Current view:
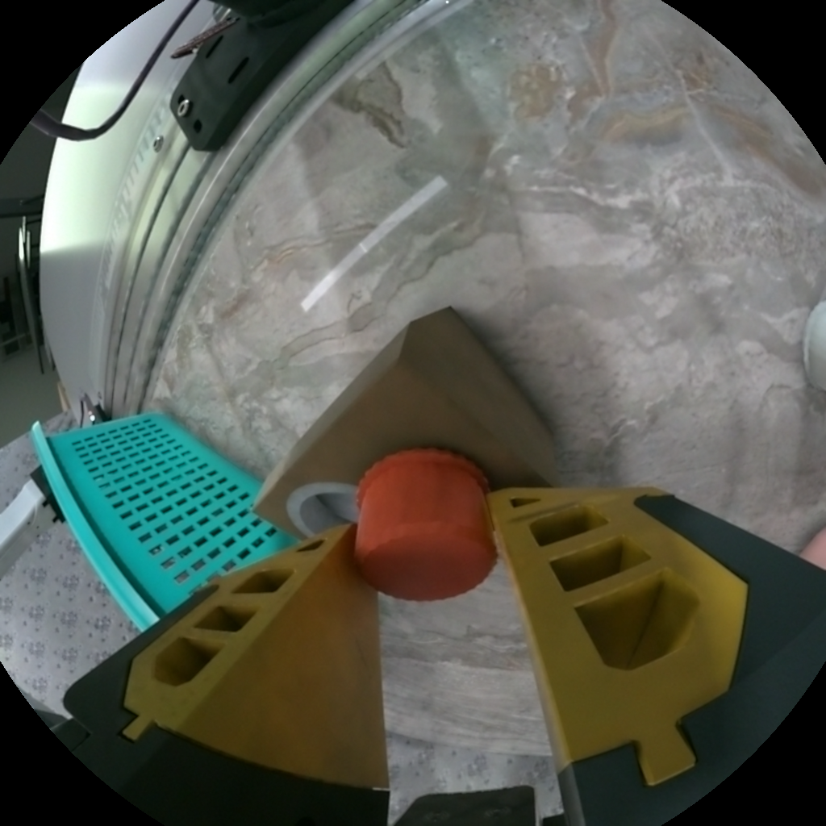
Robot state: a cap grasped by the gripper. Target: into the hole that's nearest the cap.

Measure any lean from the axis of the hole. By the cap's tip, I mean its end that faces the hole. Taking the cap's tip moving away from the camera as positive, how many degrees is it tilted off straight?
9°
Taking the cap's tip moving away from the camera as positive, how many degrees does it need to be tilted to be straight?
-9°
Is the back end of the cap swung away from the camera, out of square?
No
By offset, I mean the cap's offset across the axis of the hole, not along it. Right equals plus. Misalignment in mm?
17.9 mm
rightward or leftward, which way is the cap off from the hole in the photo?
rightward
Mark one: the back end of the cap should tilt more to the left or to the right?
left
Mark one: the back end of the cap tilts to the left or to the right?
right
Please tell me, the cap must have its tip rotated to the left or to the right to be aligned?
To the right.
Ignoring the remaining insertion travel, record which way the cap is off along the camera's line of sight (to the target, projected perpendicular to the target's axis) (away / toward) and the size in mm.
Toward, 27.4 mm
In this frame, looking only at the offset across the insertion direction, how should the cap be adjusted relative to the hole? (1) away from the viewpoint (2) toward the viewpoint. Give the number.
1
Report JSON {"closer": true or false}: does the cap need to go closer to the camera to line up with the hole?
{"closer": false}
